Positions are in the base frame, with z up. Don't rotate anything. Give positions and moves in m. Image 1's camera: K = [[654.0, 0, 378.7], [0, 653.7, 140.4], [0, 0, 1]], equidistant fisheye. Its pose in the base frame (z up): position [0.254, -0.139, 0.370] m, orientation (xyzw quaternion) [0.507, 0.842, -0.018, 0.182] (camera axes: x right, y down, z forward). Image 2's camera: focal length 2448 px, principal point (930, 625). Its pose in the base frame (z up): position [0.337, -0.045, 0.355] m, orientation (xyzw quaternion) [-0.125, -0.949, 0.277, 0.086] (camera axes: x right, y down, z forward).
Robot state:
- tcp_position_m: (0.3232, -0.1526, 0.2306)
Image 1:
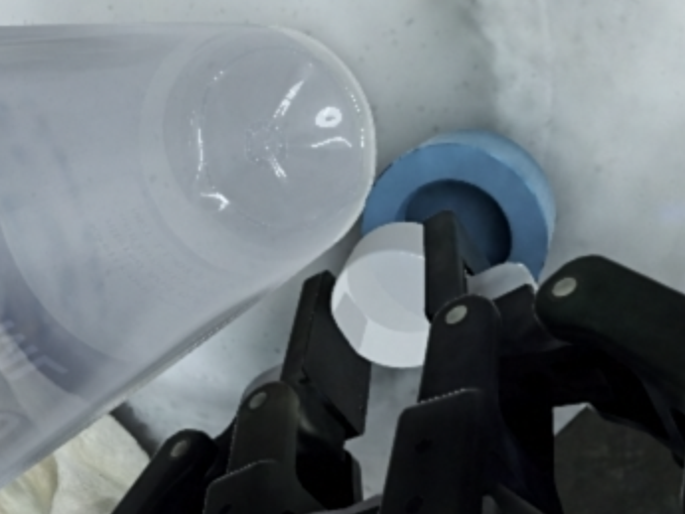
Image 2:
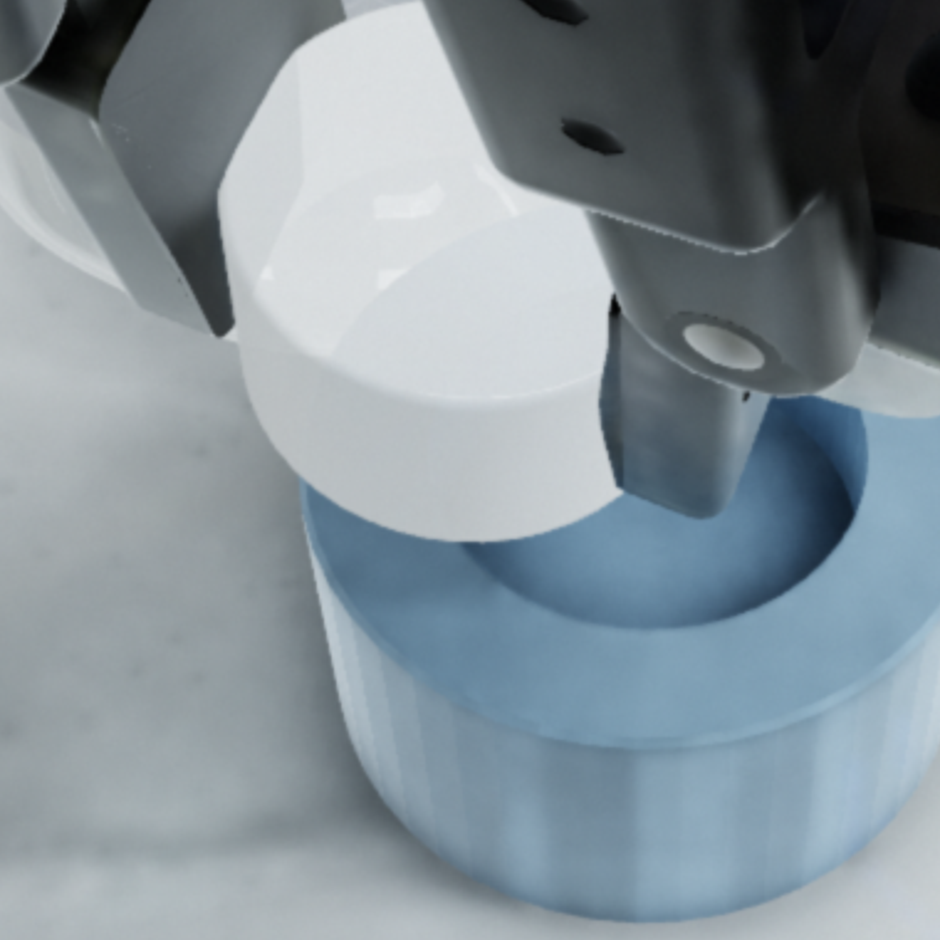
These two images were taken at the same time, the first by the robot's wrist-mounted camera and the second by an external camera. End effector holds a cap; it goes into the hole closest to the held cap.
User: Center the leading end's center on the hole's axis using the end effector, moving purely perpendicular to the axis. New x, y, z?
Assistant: (0.3120, -0.1485, 0.2306)
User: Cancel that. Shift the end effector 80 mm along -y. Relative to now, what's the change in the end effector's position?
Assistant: (0.0000, -0.0800, 0.0000)
